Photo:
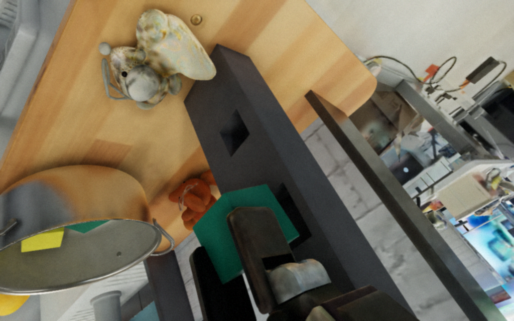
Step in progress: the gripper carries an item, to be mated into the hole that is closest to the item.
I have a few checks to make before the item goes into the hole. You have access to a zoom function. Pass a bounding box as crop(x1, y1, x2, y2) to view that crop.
crop(200, 150, 350, 300)
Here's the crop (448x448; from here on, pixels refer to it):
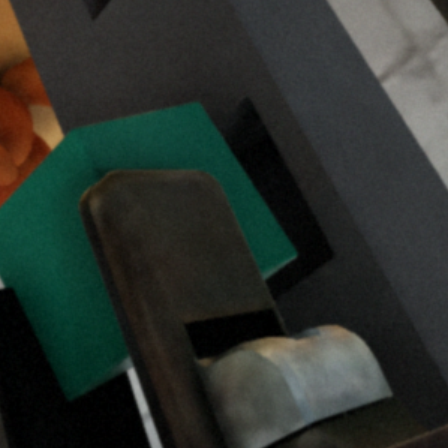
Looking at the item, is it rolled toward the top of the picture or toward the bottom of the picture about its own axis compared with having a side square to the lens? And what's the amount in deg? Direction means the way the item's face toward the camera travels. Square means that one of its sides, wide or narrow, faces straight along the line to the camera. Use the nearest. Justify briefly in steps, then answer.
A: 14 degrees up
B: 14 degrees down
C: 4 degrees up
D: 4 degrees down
Across its leading end, its midline runs from x=149, y=148 to x=241, y=297
Square to the camera, that would run from x=162, y=138 to x=226, y=305
So it's rolled about 14° toward the top of the picture
So: A
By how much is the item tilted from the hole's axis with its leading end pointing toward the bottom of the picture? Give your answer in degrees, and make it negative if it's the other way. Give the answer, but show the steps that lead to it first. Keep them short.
Leading end at x=193, y=220
20 mm back along its center line: x=112, y=252
If it were straight, that would be at x=100, y=232
The difference has a component of 21.4 px toward the bottom of the picture
At about 6.8 px/mm, that's 21.4 / 6.8 = 3.1 mm
Its rear end leans asin(3.1 / 20) = 9° that way, so its leading end points toward the top of the picture
So: -9
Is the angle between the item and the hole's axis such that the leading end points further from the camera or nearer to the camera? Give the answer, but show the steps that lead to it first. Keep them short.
If it were straight, the item would be seen about 46° from end-on
It's seen about 41° from end-on
Its rear end leans 46 - 41 = 5° nearer to the camera, so its leading end points further from the camera
So: Further
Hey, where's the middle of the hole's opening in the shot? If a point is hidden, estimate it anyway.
x=233, y=218
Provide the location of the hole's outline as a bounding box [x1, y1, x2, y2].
[150, 95, 335, 341]
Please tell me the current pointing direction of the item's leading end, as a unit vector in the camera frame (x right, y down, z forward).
[0.63, -0.07, 0.77]
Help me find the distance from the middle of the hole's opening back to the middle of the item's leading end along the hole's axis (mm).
9.0 mm
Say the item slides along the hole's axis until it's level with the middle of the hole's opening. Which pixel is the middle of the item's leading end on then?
x=230, y=215
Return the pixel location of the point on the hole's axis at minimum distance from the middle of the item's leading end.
x=197, y=223
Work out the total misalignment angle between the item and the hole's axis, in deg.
10 degrees
